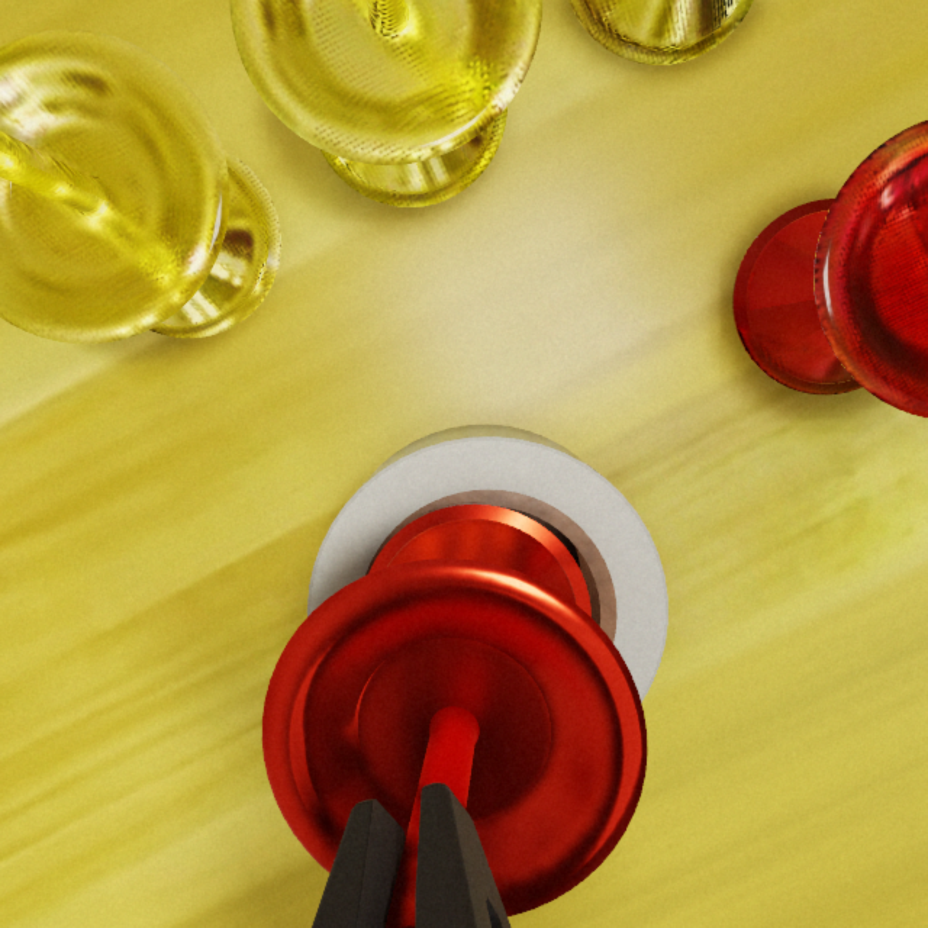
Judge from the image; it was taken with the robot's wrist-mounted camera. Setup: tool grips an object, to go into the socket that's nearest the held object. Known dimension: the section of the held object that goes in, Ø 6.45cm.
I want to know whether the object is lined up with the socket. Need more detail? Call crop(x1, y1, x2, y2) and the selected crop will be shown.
crop(240, 320, 740, 820)
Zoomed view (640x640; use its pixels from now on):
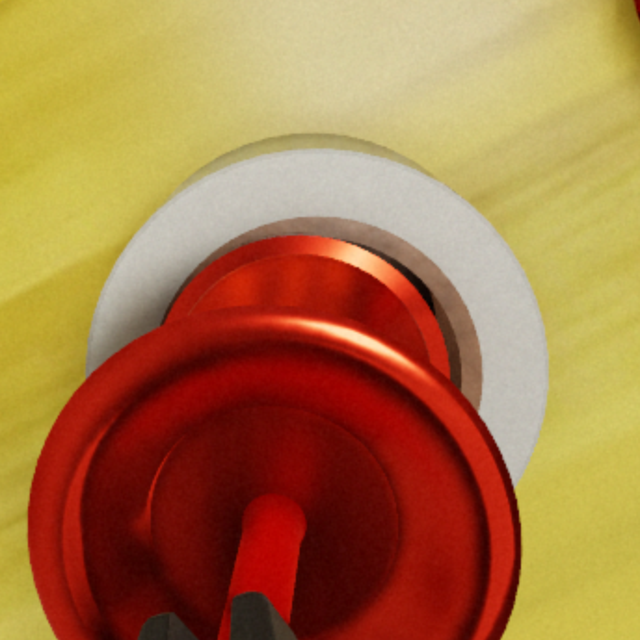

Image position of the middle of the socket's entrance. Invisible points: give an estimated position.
(317, 379)

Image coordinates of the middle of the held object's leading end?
(301, 376)

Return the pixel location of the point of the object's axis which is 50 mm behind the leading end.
(283, 473)

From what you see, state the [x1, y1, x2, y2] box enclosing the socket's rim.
[173, 238, 461, 516]

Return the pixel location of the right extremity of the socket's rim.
(461, 370)

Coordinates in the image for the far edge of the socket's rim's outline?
(326, 516)

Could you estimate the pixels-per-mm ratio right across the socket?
4.4

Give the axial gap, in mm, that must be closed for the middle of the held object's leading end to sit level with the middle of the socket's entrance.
5.6 mm

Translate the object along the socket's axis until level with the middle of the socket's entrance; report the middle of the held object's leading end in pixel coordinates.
(301, 369)

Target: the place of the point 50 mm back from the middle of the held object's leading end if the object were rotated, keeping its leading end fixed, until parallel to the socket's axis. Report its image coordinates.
(305, 467)

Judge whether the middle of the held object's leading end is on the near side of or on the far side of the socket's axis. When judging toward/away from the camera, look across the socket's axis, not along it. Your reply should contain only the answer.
Near side

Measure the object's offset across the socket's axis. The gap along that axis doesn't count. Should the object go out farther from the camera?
Yes

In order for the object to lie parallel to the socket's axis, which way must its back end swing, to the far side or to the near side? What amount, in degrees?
Near side, 1°

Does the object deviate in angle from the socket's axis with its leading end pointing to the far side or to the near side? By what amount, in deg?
Near side, 1°

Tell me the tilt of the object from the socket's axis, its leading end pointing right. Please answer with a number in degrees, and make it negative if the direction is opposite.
4

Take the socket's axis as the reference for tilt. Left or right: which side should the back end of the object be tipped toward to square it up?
Right
